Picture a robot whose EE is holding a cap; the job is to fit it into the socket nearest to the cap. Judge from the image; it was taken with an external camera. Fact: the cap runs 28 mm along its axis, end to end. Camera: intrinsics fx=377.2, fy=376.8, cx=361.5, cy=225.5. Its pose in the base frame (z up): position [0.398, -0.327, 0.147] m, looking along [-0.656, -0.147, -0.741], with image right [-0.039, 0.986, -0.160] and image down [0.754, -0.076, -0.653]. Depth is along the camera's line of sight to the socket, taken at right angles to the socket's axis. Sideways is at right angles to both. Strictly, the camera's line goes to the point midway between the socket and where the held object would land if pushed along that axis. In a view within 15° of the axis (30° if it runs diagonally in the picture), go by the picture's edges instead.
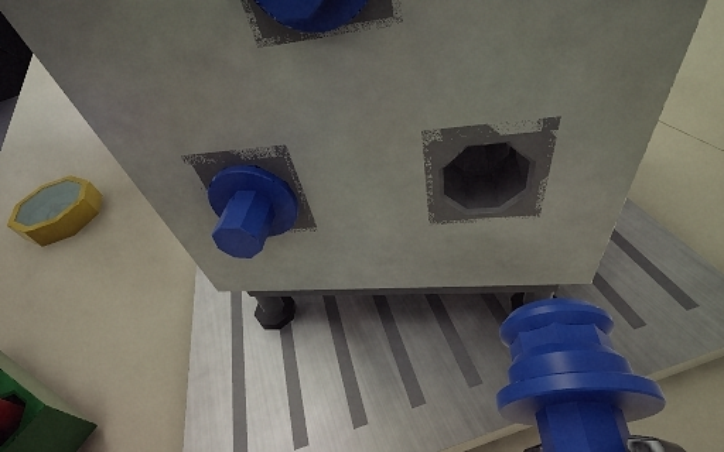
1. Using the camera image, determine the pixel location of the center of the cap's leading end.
(550, 317)

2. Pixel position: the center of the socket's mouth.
(485, 181)

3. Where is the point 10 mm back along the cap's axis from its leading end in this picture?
(566, 374)

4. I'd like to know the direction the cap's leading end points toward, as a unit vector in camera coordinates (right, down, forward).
[0.05, -0.78, 0.63]

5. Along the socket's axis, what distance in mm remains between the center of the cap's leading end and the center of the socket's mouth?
32 mm

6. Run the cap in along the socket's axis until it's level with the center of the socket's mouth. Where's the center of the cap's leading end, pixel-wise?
(517, 197)

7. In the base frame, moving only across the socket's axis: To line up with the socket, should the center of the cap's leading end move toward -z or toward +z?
+z

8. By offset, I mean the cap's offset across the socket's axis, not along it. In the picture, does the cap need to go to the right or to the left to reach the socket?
It needs to go to the left.

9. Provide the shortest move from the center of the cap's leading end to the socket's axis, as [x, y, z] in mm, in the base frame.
[-0.7, -7.7, 5.6]

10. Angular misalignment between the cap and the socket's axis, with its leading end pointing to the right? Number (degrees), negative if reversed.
0

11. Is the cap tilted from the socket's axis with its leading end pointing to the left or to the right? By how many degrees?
0°

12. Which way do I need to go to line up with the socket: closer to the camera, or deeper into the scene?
Closer to the camera.

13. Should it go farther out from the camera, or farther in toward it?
Farther in toward the camera, 7 mm.

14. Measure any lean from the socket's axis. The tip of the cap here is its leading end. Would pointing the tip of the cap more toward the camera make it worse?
Yes

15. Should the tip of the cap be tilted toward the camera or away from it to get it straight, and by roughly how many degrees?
Away from the camera, 6°

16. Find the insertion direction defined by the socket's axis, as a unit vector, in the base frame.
[-1.00, 0.05, -0.06]
